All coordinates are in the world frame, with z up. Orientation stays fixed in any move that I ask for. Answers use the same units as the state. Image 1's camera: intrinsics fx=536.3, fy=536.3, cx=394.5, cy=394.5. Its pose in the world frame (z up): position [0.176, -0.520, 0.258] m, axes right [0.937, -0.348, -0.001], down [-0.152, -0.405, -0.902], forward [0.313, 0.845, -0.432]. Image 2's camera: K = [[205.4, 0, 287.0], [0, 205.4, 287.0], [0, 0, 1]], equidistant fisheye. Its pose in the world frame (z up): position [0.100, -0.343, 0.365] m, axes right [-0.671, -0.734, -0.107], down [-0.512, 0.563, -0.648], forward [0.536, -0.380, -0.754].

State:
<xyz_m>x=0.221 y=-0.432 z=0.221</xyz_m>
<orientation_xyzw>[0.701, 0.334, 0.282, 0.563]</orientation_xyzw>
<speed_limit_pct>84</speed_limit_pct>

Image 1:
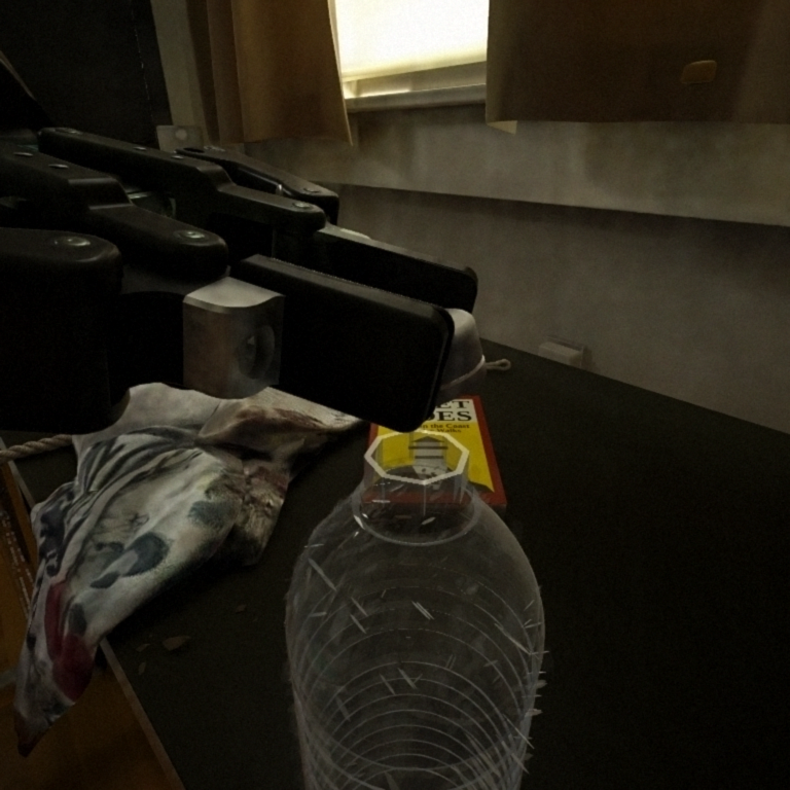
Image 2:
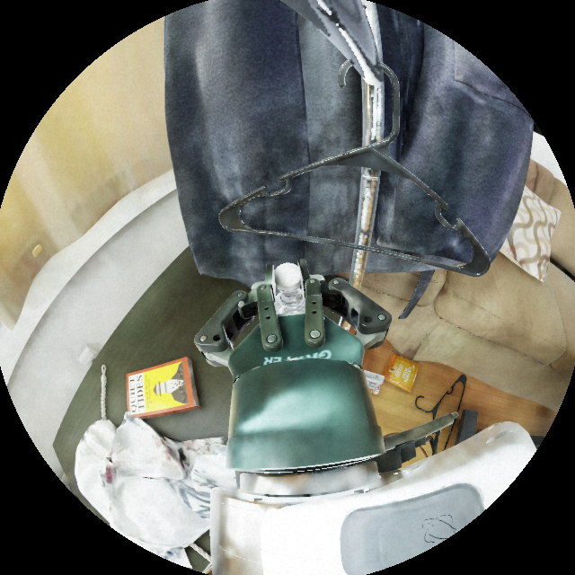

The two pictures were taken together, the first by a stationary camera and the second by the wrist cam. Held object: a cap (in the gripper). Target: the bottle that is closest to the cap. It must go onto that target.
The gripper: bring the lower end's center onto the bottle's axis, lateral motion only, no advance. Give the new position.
x=0.221 y=-0.432 z=0.221
